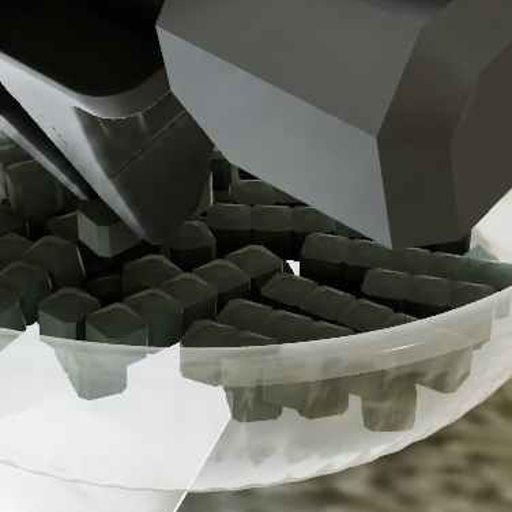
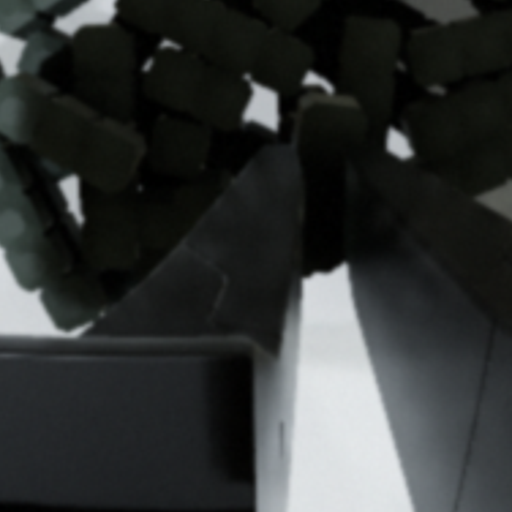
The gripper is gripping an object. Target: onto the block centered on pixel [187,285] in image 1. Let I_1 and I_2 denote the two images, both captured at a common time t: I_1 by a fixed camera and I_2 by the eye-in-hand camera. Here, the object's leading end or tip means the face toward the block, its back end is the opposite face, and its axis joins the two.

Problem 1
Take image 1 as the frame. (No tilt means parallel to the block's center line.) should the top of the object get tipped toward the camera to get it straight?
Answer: no
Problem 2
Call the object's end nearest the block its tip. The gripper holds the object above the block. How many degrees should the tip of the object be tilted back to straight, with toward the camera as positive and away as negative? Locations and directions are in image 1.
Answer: +5°
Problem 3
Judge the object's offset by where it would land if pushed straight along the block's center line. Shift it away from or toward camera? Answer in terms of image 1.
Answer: Toward
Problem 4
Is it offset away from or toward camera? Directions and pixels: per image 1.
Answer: Away
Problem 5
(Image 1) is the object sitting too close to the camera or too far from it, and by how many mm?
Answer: too far from the camera, 3.5 mm
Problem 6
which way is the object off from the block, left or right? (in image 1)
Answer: left
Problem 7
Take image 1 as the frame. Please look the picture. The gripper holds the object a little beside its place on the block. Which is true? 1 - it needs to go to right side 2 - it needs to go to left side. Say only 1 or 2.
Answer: 1
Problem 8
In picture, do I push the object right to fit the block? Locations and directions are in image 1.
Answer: Yes
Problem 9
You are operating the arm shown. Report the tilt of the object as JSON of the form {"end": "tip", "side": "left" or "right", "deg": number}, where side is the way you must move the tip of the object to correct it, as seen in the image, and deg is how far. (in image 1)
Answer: {"end": "tip", "side": "left", "deg": 3}
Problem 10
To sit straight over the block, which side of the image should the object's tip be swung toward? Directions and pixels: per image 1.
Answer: Left
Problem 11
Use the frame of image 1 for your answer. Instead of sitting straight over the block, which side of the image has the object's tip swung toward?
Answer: Right
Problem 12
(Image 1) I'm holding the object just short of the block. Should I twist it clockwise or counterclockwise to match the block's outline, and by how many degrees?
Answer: Counterclockwise, 2 degrees.
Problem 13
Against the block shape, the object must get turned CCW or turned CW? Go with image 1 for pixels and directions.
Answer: CCW
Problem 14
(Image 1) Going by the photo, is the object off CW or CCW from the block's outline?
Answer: It's off 2° CW.
